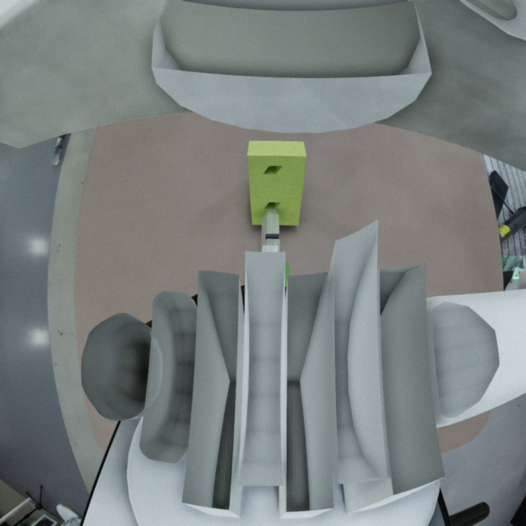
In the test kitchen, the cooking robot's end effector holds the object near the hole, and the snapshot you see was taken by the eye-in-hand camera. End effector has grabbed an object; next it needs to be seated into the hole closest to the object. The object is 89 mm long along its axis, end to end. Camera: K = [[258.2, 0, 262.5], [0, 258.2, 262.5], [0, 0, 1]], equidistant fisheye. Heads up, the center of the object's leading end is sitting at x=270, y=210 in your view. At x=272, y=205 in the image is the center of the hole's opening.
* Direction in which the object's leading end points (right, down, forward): [0.03, -0.75, 0.66]
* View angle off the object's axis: 37°
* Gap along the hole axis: 0.9 mm
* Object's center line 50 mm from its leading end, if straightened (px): x=269, y=252
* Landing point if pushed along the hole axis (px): x=270, y=209
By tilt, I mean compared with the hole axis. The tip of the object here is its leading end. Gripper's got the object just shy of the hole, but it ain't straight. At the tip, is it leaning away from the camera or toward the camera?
Away
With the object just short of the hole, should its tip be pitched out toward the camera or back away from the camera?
Out toward the camera
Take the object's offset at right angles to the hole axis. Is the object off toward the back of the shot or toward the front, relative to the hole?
Toward the back
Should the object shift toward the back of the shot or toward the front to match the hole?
Toward the front
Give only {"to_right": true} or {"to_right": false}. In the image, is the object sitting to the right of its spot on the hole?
{"to_right": false}
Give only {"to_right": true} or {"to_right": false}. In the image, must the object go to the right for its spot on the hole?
{"to_right": true}
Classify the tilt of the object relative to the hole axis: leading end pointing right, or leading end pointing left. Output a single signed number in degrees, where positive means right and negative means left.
0
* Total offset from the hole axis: 5.1 mm
